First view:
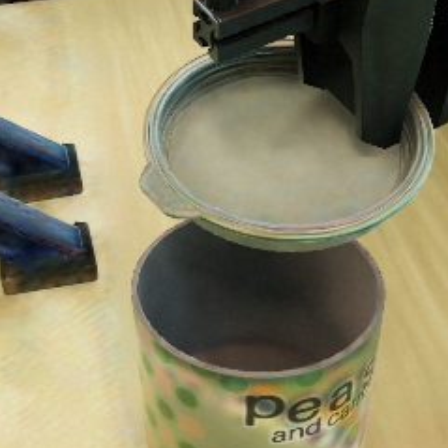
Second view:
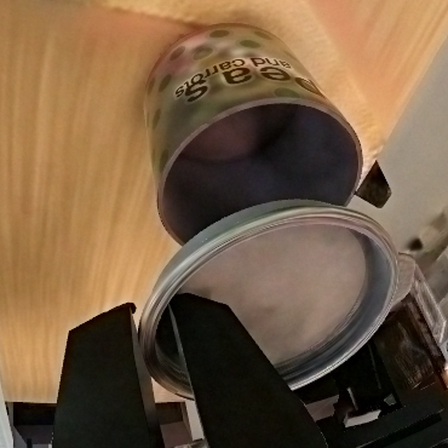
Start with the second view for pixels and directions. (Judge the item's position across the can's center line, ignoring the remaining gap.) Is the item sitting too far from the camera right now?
Yes
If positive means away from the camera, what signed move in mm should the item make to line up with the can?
-0.9 mm
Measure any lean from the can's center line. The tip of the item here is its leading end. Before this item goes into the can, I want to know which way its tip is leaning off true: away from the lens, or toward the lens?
Away from the lens
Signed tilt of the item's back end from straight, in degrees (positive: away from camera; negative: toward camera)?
-8.1°
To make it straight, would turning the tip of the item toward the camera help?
Yes
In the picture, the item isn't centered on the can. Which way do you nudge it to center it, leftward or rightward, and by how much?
Rightward, 9.4 mm
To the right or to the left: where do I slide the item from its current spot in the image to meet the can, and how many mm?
To the right, 9.4 mm
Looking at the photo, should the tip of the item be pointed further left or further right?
It should be pointed further right.
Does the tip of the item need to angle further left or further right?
Further right
